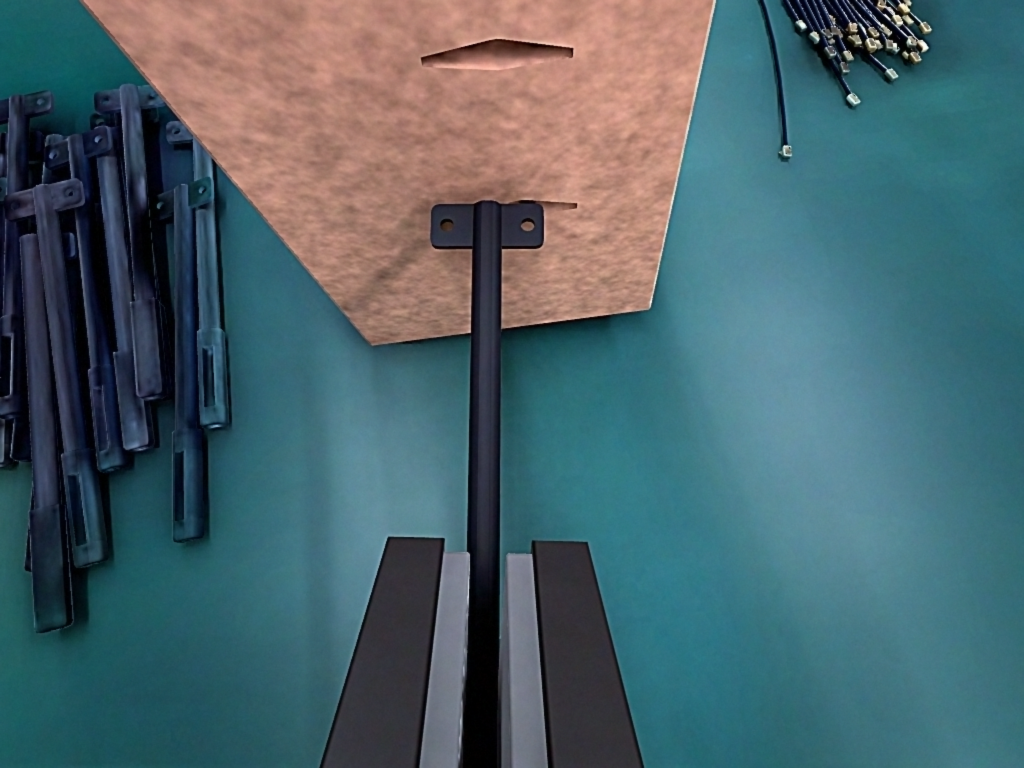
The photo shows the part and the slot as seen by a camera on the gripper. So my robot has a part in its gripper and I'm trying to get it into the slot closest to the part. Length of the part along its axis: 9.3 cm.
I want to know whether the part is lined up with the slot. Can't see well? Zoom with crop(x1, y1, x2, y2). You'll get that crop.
crop(110, 100, 730, 720)
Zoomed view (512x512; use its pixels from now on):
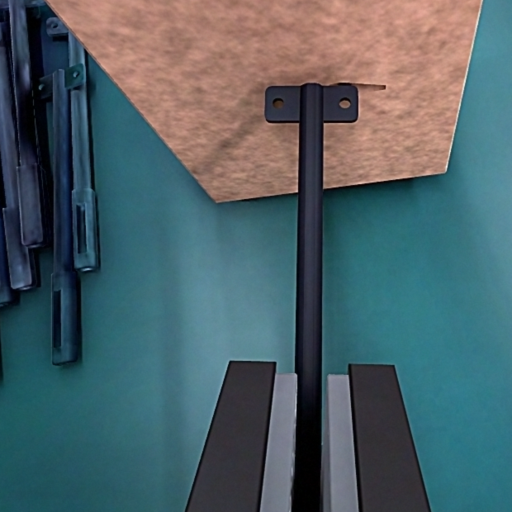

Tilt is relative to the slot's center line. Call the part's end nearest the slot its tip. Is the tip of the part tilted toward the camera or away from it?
toward

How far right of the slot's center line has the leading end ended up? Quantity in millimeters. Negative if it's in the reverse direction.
-6

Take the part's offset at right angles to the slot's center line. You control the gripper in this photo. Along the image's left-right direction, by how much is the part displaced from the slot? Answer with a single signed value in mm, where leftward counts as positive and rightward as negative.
+6 mm

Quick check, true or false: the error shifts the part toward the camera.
True

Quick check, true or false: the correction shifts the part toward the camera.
False

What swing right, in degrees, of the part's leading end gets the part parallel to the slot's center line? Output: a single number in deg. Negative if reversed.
-5

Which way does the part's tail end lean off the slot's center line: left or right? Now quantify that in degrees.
5° left
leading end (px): [311, 86]
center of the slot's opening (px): [340, 89]
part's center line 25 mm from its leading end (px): [310, 209]
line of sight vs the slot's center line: 52°
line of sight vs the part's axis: 61°
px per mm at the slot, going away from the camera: 3.1
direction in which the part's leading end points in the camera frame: [0.00, -0.98, 0.21]
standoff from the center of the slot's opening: 3 mm
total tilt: 10°
